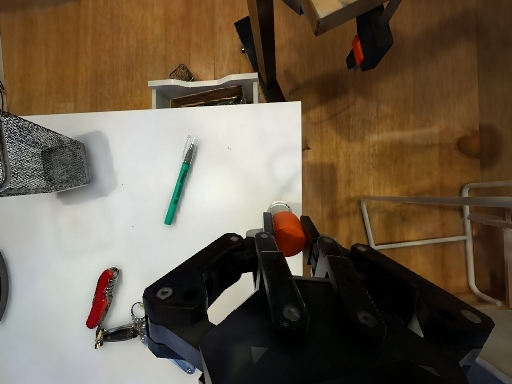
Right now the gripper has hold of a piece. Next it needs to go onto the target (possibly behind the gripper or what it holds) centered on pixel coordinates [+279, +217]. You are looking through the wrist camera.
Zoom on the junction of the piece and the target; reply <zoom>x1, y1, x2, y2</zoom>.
<zoom>230, 180, 330, 280</zoom>
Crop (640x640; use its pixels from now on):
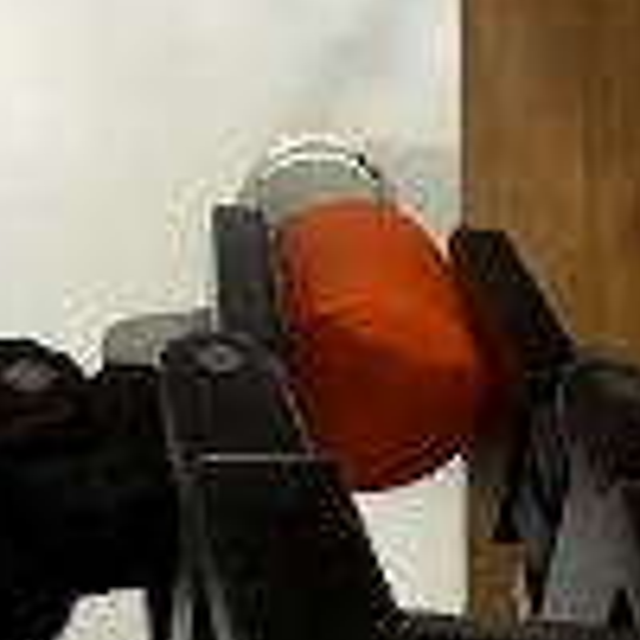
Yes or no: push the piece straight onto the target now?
No. Swing the piece's tail end 4.3 degrees to the left and 20.5 degrees toward the top of the picture, pivoting on its leading end. Move the piece 3 mm to the left and 6 mm toward the top of the picture. Then push it straight on.
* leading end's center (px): (345,292)
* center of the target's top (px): (317,241)
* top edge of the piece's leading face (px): (349,198)
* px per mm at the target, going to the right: 7.0
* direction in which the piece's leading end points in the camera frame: [0.02, -0.33, 0.94]
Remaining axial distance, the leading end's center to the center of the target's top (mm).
Hard to tell when looking along the axis: about 0 to 18 mm. A side view would help.
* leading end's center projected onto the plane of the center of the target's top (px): (342,280)
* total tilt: 21.0 degrees
